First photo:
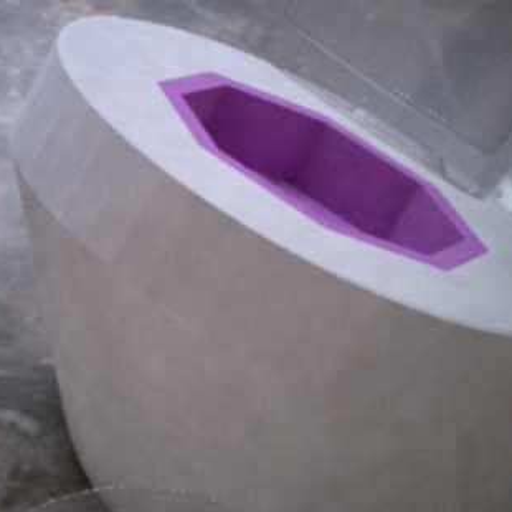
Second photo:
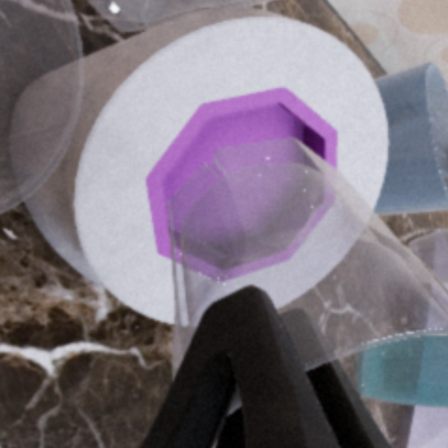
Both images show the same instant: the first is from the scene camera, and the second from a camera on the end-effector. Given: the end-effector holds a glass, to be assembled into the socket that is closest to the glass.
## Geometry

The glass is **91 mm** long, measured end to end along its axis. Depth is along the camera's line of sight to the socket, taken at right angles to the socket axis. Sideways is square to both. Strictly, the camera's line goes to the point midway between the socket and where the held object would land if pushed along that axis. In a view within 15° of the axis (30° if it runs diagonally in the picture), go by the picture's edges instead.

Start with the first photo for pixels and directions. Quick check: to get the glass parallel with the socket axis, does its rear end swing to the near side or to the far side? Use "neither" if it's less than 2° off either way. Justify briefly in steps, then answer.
If it were straight, the glass would be seen about 76° from end-on
It's seen about 89° from end-on
Its rear end leans 89 - 76 = 13° to the far side, so its leading end points to the near side
=> near side
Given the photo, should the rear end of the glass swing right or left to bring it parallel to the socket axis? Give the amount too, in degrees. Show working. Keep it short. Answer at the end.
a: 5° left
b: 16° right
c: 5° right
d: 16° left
Leading end at (360, 121)
30 mm back along its center line: (435, 9)
If it were straight, that would be at (425, 6)
The difference has a component of 10.9 px right
At about 4.53 px/mm, that's 10.9 / 4.53 = 2.4 mm
Its rear end leans asin(2.4 / 30) = 5° that way, so its leading end points left
=> a
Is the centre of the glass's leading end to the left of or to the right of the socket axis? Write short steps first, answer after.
Leading end at (360, 121), socket at (324, 167)
Gap along the axis ≈ 12.4 mm
Pushed straight in, it lands at (333, 168)
Its miss has a component of 8.7 px right
Scale that way ≈ 4.46 px/mm
Offset = 8.7 / 4.46 = 2.0 mm
=> right
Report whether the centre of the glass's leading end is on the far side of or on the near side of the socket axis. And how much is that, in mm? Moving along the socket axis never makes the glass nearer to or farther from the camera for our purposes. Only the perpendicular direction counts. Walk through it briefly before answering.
The first photo: leading end at (360, 121), socket at (324, 167)
The second photo: leading end at (256, 213), socket at (250, 191)
Let g be the gap along the axis, d the offset away from the first photo's camera, and s the offset to the right in the first photo
s ≈ 2.0 mm
In the first photo it looks 12.8 mm out along the axis: 0.96 g + 0.26 d = 12.8
In the second photo it looks -3.8 mm across the axis (right is positive): -0.91 d - 0.42 s = -3.8
Solving: g = 12.5 mm, d = 3.3 mm
=> far side, 3.3 mm
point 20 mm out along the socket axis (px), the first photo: (367, 91)
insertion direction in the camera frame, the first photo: [-0.46, 0.83, 0.32]
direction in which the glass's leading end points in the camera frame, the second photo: [-0.23, -0.48, 0.85]
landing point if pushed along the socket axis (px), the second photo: (242, 197)
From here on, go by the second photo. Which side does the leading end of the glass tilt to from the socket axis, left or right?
right
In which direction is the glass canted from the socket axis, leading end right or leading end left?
right
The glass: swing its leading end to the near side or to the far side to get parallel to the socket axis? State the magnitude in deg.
far side, 1°
